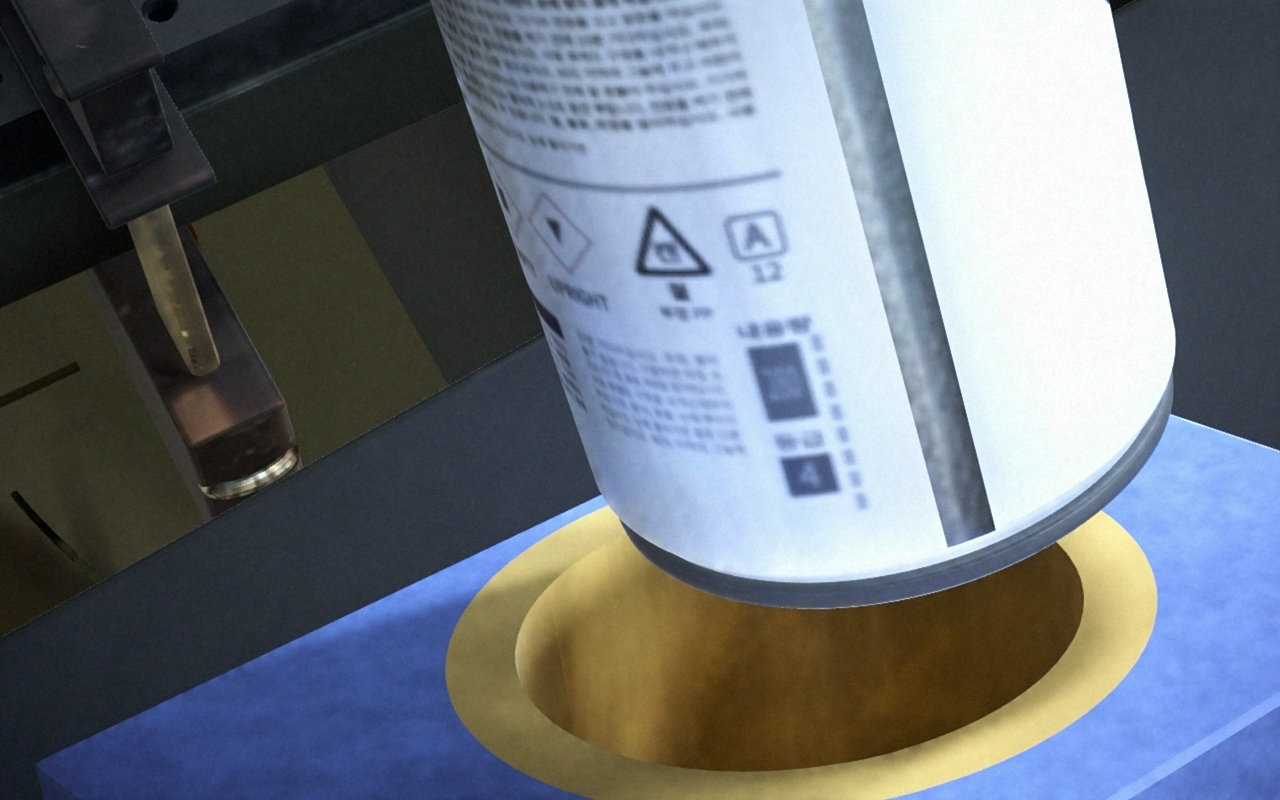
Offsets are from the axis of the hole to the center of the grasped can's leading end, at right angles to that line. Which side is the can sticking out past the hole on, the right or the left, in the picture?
right
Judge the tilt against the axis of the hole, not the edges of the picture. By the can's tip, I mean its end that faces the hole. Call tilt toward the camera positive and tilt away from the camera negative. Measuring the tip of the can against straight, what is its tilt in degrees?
-8°
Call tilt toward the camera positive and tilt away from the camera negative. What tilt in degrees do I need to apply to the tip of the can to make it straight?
+8°
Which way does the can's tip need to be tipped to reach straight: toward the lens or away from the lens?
Toward the lens, by 8°.
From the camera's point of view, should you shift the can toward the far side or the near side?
The far side
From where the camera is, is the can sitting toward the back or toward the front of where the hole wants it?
front
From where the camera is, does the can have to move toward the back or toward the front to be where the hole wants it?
back
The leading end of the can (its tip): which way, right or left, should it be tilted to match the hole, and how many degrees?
Left, 7°
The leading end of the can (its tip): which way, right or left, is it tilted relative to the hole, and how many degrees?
Right, 7°
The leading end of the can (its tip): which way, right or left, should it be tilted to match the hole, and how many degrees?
Left, 7°
